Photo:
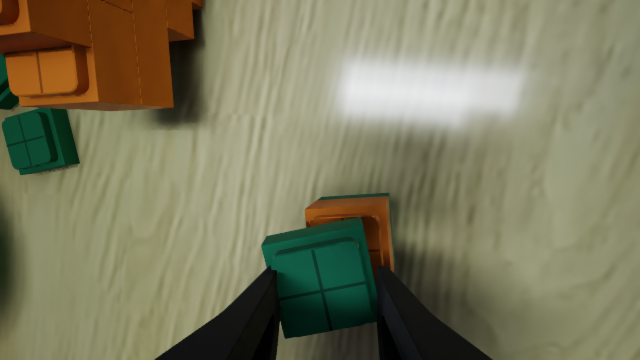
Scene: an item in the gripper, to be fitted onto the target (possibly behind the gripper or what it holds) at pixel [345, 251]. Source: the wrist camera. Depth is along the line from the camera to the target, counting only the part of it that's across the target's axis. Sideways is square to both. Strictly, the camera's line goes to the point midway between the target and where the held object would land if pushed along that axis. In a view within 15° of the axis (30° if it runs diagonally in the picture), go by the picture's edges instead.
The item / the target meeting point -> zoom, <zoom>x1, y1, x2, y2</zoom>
<zoom>250, 180, 430, 360</zoom>
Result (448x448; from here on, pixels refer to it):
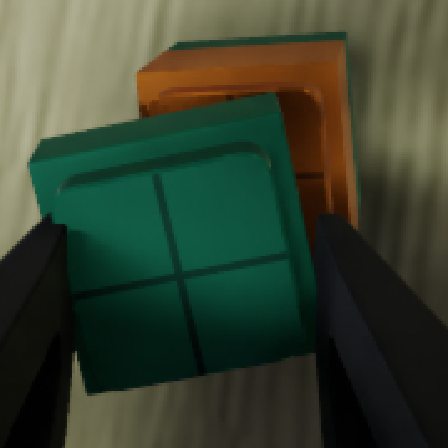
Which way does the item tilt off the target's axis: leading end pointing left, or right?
left
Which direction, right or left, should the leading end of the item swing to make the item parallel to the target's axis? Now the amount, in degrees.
right, 11 degrees
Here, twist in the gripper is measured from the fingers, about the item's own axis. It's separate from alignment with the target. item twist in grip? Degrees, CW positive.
-12°
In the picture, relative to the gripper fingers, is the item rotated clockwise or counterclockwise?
It's rotated counterclockwise.
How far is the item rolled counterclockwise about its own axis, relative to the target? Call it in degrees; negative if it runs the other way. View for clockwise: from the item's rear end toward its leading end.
6
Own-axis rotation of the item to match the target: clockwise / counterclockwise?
clockwise
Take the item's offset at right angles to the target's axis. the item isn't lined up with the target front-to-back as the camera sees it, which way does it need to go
forward, toward the camera
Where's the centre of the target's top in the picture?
(237, 177)
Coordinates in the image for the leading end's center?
(182, 227)
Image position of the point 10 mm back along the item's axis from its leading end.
(180, 260)
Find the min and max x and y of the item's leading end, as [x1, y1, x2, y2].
[40, 91, 321, 356]
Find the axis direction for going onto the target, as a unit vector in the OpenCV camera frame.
[0.23, -0.13, 0.96]
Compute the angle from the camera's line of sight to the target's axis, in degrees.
21 degrees
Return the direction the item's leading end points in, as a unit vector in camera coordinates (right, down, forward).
[0.03, -0.16, 0.99]
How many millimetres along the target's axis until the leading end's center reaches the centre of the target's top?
17.5 mm
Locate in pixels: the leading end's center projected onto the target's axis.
(215, 219)
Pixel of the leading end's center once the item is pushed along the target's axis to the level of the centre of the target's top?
(208, 185)
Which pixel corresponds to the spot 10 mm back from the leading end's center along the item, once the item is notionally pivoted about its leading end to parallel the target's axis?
(164, 257)
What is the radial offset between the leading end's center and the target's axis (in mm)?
4.7 mm
